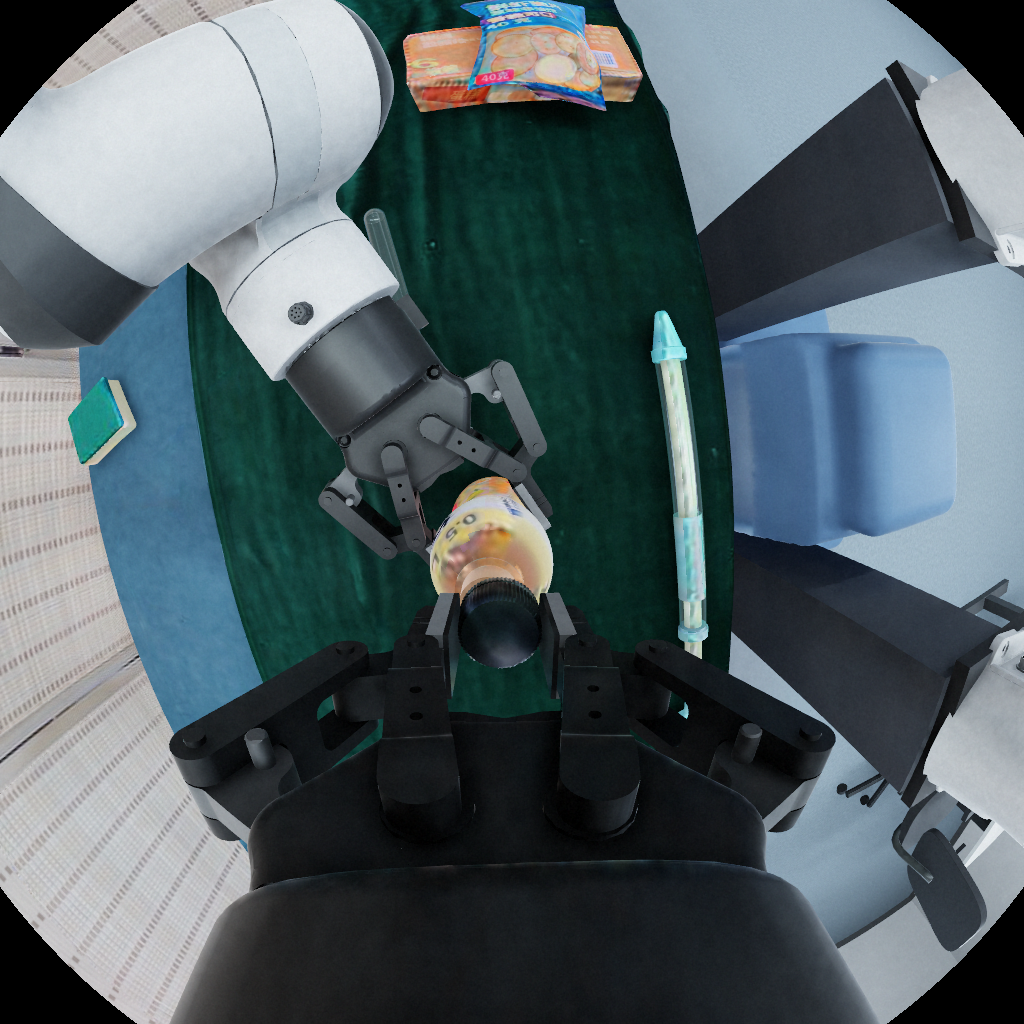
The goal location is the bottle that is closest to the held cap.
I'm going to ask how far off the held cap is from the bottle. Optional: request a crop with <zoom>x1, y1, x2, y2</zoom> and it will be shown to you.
<zoom>440, 530, 580, 670</zoom>
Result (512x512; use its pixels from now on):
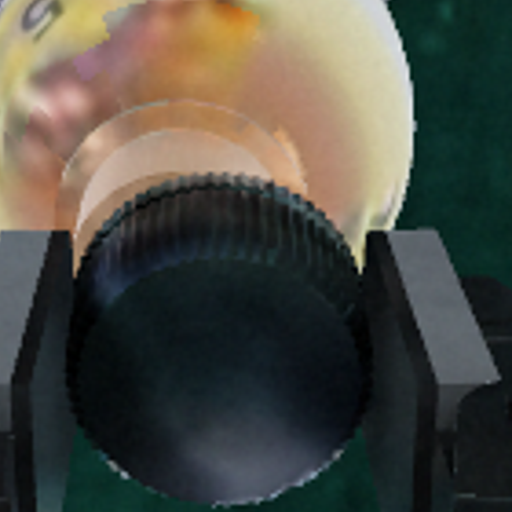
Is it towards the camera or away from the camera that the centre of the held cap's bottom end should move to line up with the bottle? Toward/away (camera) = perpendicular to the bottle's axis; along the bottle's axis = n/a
Away
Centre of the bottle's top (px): x=181, y=277
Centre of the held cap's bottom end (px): x=218, y=306
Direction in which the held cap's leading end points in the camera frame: [-0.04, -0.22, 0.97]
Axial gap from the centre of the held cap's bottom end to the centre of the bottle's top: 12.0 mm
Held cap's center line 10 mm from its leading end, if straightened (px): x=218, y=347
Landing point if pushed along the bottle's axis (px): x=217, y=261
